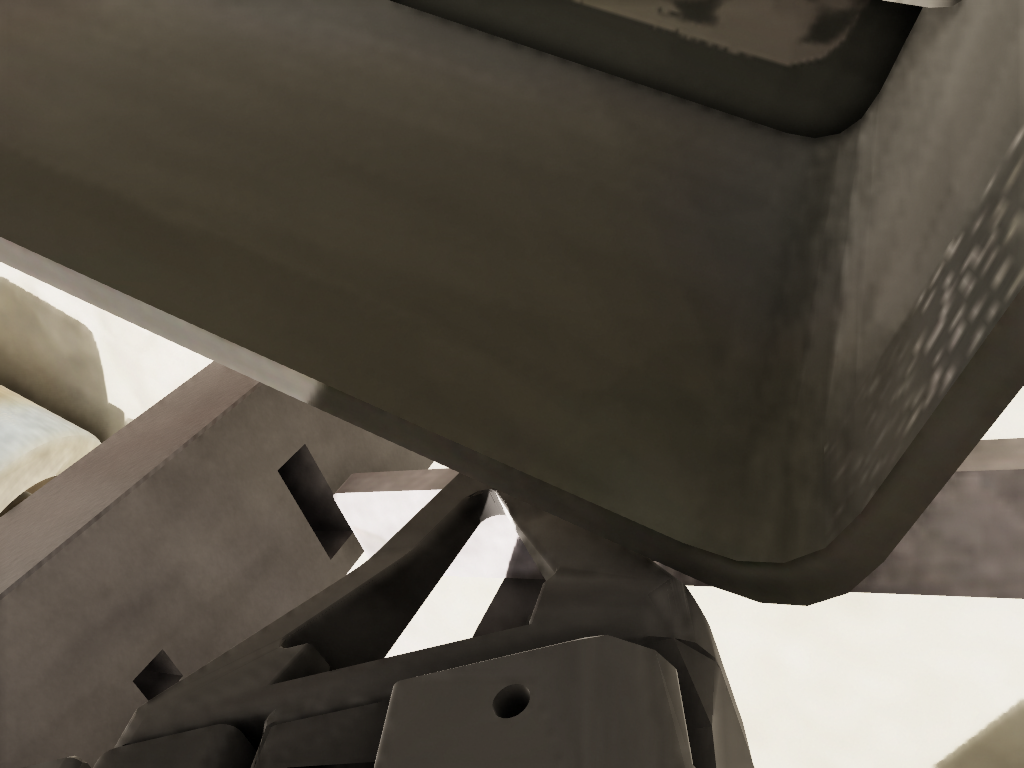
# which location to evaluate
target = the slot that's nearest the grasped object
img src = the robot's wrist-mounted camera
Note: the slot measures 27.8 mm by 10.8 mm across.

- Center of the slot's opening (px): x=317, y=502
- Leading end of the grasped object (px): x=362, y=524
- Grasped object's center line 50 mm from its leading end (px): x=552, y=523
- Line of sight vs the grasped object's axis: 47 deg
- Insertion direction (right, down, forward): [-0.85, 0.10, 0.51]
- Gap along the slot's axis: 1.72 cm
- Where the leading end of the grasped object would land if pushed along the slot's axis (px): x=309, y=524

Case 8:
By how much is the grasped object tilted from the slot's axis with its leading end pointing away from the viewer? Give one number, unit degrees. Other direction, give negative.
1

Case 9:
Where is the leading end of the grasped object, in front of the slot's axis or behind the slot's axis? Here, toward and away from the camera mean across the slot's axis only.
In front

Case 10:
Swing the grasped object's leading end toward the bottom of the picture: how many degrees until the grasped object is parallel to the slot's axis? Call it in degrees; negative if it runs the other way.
0

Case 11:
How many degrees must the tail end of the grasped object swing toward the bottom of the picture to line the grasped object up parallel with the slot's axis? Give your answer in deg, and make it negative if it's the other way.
0

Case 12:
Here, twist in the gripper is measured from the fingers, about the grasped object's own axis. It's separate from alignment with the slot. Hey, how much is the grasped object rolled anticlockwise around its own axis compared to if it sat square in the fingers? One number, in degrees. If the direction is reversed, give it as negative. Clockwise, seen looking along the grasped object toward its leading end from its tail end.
0
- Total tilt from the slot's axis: 1 deg
